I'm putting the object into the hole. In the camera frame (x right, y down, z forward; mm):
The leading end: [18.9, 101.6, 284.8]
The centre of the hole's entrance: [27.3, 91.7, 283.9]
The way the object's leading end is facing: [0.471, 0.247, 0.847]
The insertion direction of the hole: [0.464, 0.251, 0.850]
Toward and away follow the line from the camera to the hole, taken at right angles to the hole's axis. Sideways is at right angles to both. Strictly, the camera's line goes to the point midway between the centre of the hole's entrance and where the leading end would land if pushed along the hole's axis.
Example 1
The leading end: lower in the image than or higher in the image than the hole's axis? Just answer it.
lower
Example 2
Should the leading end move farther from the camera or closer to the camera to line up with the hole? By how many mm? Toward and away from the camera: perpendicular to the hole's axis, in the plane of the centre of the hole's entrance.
closer, 10 mm
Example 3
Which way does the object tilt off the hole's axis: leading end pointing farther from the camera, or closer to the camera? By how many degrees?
0°
